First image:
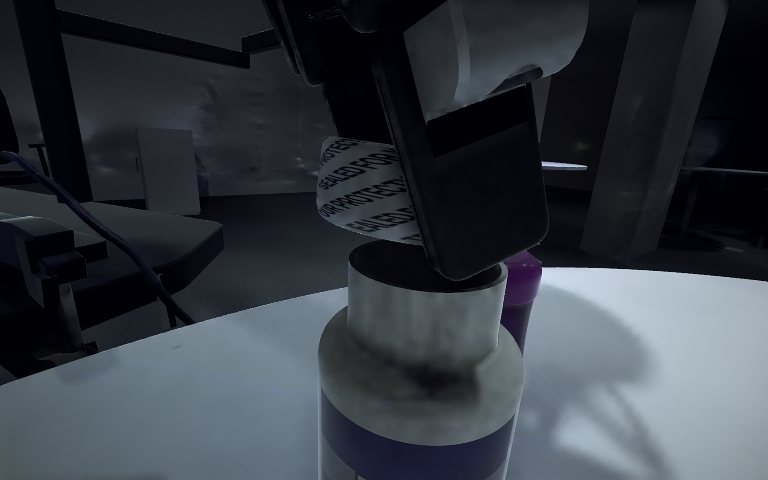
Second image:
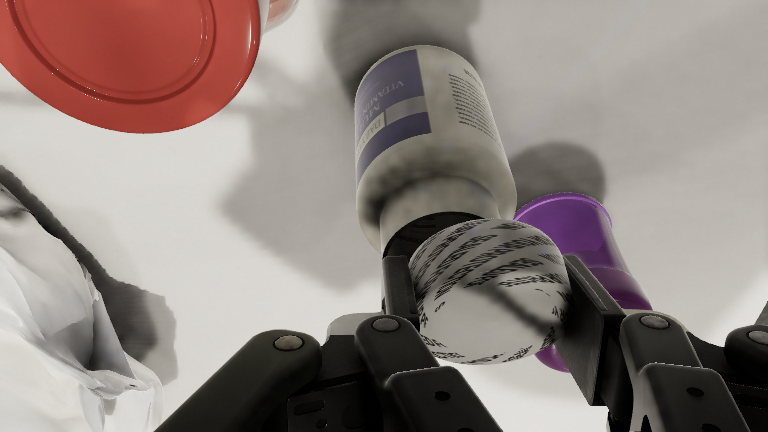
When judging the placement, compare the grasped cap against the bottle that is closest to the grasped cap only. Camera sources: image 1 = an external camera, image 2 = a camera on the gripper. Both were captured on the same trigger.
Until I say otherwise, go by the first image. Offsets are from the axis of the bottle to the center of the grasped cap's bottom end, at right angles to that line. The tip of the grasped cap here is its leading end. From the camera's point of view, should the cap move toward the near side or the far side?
Toward the near side.
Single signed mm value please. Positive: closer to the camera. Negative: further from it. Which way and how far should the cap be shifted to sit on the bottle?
6.6
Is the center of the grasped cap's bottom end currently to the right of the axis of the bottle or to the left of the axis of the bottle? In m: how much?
left, 0.0060 m
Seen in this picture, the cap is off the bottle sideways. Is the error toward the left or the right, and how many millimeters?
Toward the left, 6.0 mm
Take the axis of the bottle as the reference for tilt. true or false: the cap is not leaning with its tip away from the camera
true
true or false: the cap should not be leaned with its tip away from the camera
false
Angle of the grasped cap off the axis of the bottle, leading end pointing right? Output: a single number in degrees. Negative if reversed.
-6
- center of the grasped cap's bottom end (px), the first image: [402, 221]
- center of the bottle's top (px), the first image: [426, 259]
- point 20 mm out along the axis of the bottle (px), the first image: [434, 164]
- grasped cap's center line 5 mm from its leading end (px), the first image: [405, 200]
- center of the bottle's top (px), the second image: [445, 260]
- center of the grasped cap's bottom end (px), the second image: [482, 269]
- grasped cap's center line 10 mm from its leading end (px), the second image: [487, 301]
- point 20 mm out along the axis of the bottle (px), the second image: [455, 318]
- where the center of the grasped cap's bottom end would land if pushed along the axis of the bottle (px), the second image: [478, 252]
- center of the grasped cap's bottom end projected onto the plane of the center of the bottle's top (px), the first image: [400, 248]
